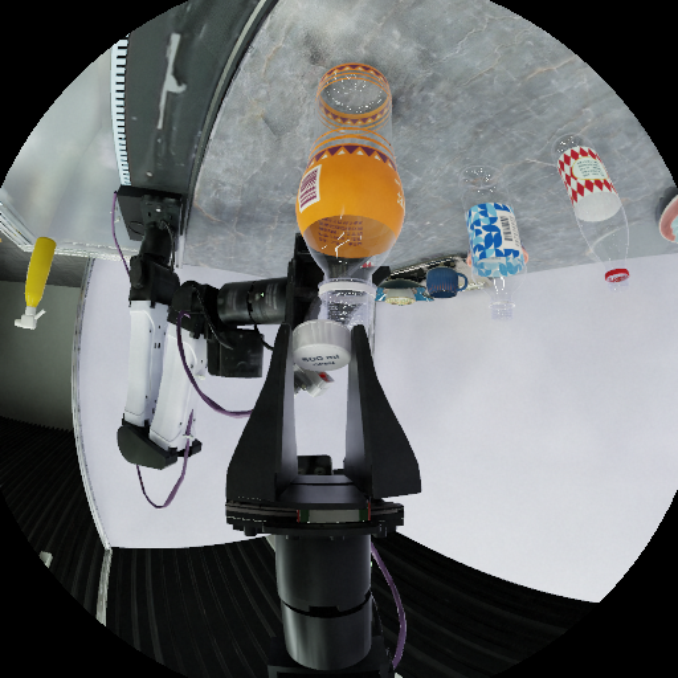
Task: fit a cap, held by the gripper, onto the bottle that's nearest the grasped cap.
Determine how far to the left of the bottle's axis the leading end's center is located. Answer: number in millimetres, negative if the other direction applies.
+12

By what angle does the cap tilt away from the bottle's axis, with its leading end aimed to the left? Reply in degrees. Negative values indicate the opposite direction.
+3

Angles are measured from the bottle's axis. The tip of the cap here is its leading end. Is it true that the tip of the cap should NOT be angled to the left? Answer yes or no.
yes

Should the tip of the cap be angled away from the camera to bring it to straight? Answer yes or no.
no

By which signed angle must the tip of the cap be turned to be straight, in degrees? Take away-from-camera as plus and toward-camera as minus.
-26°

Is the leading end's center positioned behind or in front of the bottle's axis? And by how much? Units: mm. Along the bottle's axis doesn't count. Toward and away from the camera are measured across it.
Unclear from this view: somewhere between 5 mm in front and 14 mm behind. A closer look or another angle would help.

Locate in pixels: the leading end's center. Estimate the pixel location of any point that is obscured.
(321, 336)

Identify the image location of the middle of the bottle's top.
(346, 323)

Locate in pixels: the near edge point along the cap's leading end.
(320, 319)

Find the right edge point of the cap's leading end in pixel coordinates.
(351, 336)

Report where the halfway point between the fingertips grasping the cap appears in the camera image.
(321, 337)

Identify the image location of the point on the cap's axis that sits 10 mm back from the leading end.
(321, 353)

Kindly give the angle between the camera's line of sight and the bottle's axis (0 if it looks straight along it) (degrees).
81 degrees

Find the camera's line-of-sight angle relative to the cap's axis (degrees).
58 degrees

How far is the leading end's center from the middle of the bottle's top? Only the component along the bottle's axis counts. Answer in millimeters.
7 mm

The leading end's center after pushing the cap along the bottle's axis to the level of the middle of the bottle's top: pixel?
(322, 322)

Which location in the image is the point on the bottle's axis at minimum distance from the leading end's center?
(345, 336)
